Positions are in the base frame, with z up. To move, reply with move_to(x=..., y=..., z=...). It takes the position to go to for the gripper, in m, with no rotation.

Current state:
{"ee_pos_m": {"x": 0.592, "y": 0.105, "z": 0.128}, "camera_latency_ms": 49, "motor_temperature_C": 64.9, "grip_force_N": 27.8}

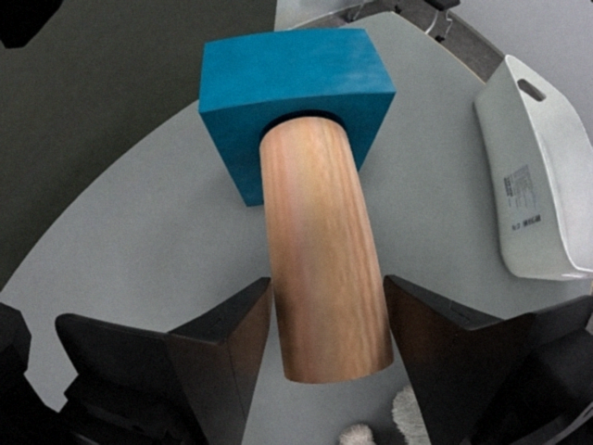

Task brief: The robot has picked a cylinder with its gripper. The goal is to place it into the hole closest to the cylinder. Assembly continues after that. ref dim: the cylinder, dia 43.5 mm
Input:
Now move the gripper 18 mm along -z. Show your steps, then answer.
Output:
Now at {"x": 0.592, "y": 0.105, "z": 0.128}
Move by {"x": 0.000, "y": 0.000, "z": -0.018}
x: 0.592 + 0.000 = 0.592
y: 0.105 + 0.000 = 0.105
z: 0.128 - 0.018 = 0.110
=> move_to(x=0.592, y=0.105, z=0.110)

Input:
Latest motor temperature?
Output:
64.9 C
